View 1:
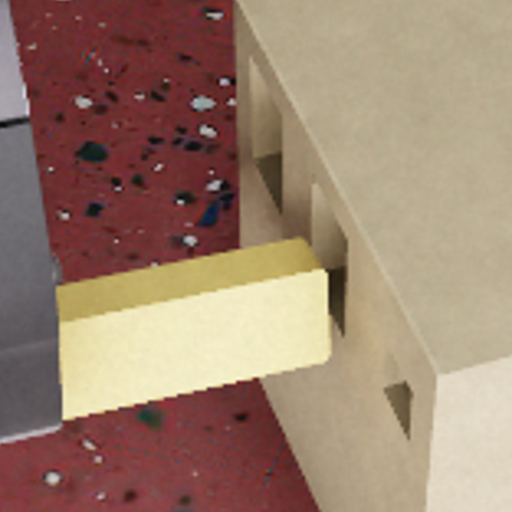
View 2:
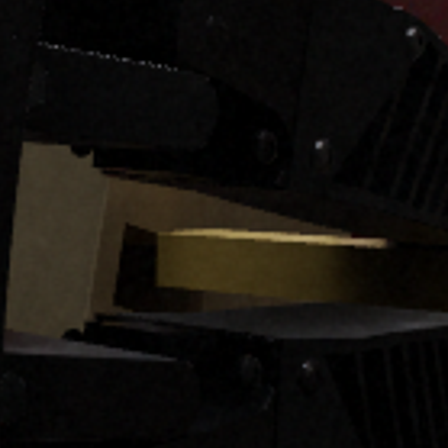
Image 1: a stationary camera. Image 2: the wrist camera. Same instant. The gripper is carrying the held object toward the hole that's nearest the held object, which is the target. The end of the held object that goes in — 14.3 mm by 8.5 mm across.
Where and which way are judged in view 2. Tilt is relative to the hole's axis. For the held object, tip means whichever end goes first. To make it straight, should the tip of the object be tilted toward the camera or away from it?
The tip should be tilted 2° toward the camera.
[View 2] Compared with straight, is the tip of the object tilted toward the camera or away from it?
The tip is tilted 2° away from the camera.
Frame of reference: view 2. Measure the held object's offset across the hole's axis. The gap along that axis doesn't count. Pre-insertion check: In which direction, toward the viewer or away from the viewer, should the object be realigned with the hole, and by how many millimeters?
Toward the viewer, 3.6 mm
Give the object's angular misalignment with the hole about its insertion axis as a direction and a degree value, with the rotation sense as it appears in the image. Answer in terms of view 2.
anticlockwise 14 deg
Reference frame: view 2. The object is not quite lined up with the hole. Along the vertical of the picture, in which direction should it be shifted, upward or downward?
Downward
